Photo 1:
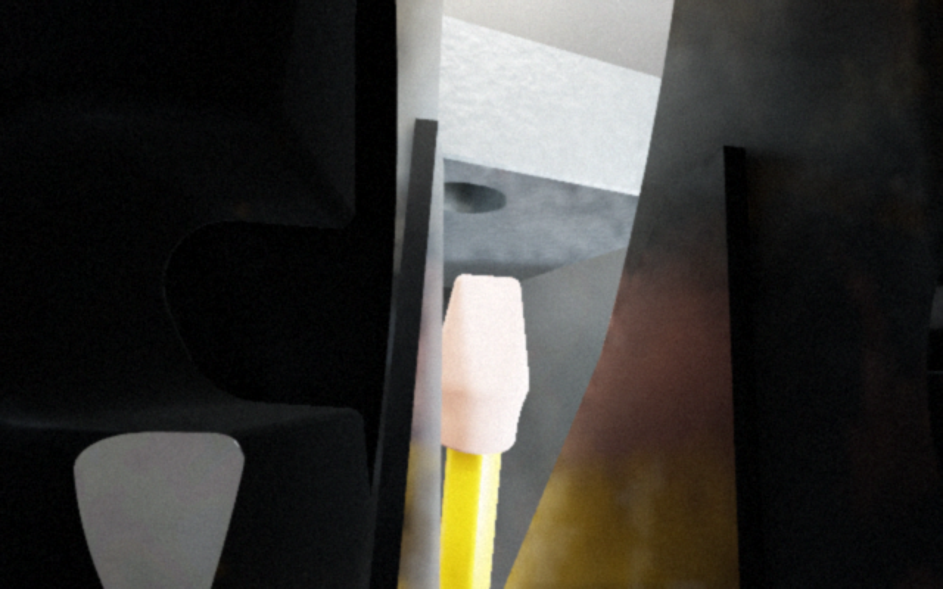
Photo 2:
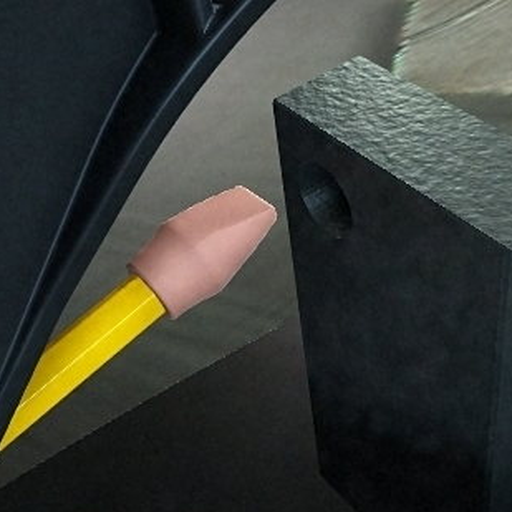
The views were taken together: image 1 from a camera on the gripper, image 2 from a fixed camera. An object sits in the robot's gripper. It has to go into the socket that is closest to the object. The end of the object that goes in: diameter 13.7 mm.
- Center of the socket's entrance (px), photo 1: (461, 199)
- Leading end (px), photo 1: (488, 276)
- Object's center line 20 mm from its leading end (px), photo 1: (476, 417)
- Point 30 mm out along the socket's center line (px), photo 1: (449, 391)
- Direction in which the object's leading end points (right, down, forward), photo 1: [0.08, -0.99, -0.08]
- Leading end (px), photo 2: (260, 199)
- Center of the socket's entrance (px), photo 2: (324, 200)
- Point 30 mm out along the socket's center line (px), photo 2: (177, 283)
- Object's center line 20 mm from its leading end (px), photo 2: (164, 279)
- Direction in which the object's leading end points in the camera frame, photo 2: [0.75, -0.64, 0.19]
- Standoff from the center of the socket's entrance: 13.5 mm
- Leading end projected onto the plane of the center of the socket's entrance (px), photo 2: (328, 162)
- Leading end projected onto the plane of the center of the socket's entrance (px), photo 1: (493, 182)
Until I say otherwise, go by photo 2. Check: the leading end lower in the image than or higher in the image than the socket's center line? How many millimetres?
5.2 mm higher
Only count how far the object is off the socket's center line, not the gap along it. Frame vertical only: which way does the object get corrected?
Toward the bottom
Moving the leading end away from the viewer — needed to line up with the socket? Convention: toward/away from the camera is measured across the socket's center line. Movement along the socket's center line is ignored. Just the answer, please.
Yes
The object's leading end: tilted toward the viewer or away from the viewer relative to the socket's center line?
Toward
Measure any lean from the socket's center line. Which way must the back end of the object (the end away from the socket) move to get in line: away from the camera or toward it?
Toward it
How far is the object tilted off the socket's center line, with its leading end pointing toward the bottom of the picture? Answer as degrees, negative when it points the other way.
-11
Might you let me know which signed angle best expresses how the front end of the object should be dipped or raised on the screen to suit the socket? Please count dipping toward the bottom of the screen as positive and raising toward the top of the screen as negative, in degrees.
+11°
